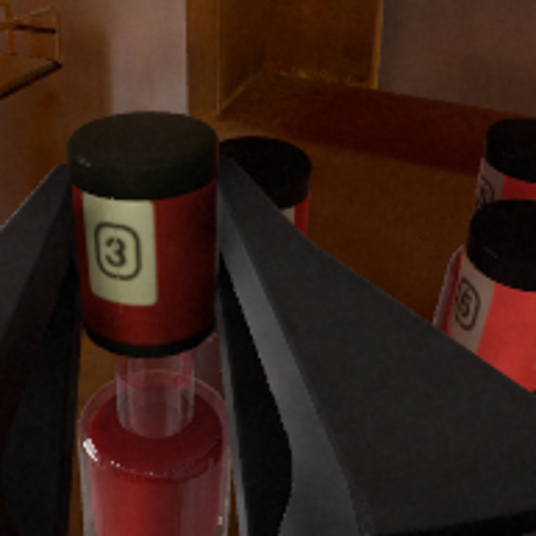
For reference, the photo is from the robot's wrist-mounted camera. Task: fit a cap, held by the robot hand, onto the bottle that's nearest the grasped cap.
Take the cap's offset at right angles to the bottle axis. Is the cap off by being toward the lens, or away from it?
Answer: Away from the lens, 1.7 mm.
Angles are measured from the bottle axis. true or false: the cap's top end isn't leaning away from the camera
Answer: false
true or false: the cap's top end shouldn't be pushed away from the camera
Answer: true
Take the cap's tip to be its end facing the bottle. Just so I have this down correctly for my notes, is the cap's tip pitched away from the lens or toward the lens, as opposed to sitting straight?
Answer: Toward
